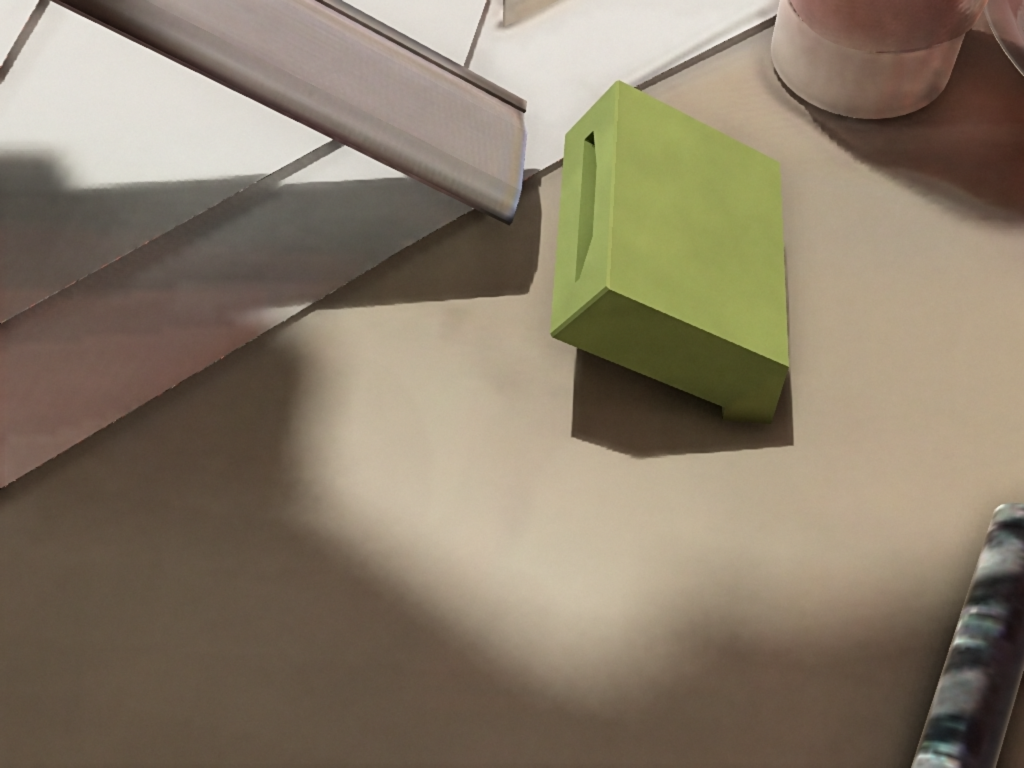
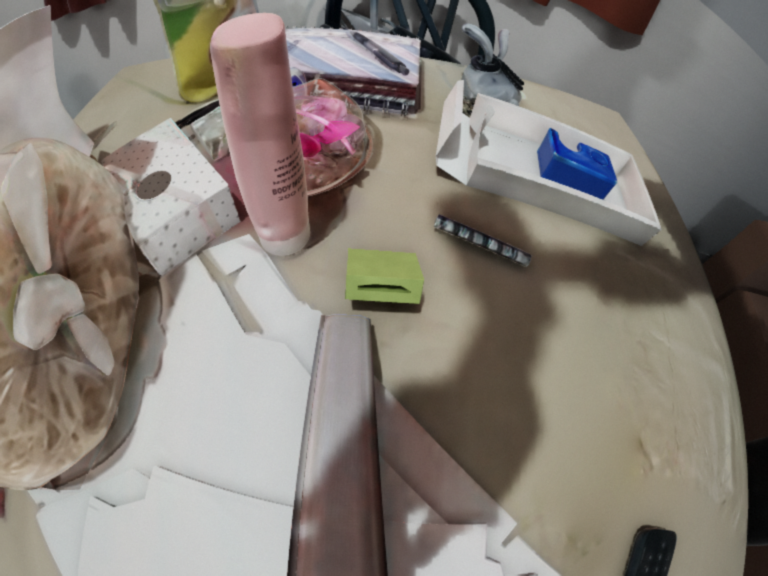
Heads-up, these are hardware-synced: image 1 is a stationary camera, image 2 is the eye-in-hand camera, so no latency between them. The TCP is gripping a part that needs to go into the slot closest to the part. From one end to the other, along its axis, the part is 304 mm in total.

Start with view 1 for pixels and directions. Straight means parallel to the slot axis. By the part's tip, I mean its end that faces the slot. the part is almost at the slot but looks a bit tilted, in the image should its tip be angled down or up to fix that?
its tip should be angled up.

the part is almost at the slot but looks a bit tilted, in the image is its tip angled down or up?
its tip is angled down.

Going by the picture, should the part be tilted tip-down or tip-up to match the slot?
tip-up

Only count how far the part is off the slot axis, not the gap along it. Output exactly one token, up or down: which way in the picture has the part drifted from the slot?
up

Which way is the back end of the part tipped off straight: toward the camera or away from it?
The back end is tipped toward the camera.

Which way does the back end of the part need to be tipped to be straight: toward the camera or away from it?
The back end needs to be tipped away from the camera.

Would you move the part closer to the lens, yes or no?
Yes

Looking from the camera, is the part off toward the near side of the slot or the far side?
Far side

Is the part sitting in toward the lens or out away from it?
out
